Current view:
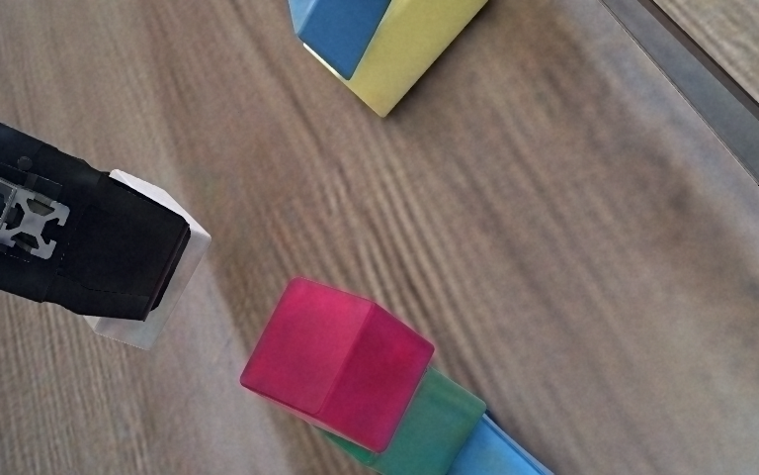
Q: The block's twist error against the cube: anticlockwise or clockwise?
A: The twist error is clockwise.
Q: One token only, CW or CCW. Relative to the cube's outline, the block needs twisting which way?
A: CCW
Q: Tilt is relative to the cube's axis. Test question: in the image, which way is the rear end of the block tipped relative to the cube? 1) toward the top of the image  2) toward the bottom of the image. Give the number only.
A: 2
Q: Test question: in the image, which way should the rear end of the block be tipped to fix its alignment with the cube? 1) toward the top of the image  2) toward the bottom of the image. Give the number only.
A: 1
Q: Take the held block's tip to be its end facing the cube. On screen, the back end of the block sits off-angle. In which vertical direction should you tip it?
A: Up
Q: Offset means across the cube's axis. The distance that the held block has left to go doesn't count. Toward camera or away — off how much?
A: 17.6 mm away from the camera.
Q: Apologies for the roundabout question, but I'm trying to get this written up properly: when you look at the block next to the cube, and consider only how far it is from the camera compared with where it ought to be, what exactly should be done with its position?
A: Move it closer to the camera
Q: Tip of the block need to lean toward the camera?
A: No
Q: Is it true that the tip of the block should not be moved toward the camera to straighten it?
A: Yes
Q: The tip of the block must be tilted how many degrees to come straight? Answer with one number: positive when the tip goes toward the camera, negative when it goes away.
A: -8°
